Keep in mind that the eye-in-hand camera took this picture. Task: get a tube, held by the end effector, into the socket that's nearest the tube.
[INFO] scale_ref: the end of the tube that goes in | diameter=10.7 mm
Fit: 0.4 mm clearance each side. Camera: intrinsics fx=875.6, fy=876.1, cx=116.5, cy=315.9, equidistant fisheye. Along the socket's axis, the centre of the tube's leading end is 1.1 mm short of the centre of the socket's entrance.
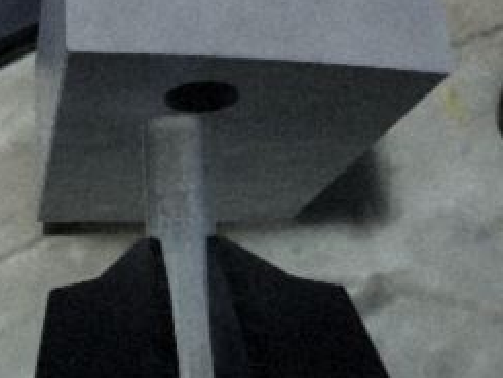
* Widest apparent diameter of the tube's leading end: 68 px
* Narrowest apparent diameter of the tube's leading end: 32 px
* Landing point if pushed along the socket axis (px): (174, 120)

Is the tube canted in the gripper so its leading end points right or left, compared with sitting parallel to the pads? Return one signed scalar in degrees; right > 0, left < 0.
-1
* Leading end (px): (174, 126)
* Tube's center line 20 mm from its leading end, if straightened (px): (183, 248)
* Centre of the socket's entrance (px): (202, 97)
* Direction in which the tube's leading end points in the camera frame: [-0.03, -0.96, 0.28]
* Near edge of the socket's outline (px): (201, 81)

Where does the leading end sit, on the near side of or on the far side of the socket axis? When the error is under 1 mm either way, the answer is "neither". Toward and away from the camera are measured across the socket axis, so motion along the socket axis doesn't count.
Far side
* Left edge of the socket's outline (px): (163, 100)
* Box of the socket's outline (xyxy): [163, 81, 239, 113]

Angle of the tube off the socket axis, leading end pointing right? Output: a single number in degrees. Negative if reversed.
0

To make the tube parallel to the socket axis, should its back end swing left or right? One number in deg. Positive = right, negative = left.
0

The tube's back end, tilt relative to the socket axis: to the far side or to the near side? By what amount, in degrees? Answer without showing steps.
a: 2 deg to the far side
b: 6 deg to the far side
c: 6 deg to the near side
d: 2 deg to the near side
c

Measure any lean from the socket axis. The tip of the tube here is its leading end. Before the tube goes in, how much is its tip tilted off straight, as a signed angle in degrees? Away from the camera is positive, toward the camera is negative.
+6°
